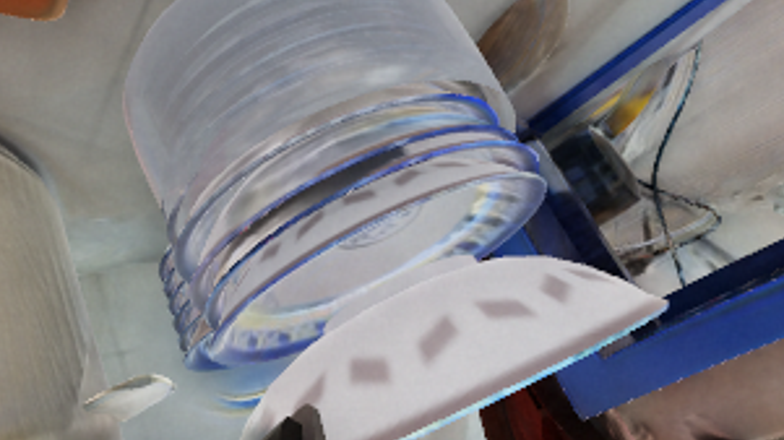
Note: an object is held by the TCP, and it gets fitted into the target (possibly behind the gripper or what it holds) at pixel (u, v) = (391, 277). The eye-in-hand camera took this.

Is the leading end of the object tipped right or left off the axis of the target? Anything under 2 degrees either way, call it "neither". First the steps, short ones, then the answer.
Leading end at [400, 296]
30 mm back along its center line: [431, 361]
If it were straight, that would be at [433, 361]
The difference has a component of 1.3 px left
At about 2.46 px/mm, that's 1.3 / 2.46 = 0.5 mm
Its back end leans asin(0.5 / 30) = 1° that way, so its leading end points right
Final answer: neither
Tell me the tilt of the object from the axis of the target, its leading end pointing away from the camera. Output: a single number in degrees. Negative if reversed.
1
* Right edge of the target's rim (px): [537, 204]
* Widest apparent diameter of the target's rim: 350 px
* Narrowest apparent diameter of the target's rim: 81 px
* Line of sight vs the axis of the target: 77 degrees
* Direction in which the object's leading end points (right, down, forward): [-0.42, -0.85, 0.32]
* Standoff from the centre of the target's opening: 16.0 mm
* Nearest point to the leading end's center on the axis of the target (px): [405, 306]
